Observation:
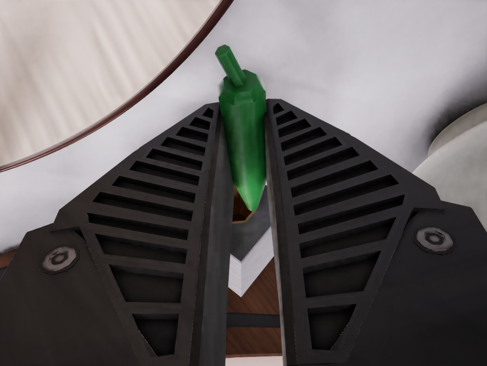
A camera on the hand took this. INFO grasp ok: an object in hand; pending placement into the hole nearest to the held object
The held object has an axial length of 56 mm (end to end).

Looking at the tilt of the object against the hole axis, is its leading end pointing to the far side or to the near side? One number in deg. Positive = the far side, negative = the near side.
-6
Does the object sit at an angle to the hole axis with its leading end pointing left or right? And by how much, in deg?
Right, 4 degrees
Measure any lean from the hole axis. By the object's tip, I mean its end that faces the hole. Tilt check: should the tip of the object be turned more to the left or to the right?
left
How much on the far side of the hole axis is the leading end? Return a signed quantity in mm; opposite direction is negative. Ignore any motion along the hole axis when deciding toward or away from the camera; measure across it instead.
-3.4
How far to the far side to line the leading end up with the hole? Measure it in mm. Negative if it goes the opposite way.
3.4
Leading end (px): [252, 207]
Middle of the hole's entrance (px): [234, 203]
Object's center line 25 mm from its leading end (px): [247, 153]
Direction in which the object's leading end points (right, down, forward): [0.07, 0.60, 0.80]
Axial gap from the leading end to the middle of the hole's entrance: 3.9 mm
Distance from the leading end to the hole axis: 6.7 mm
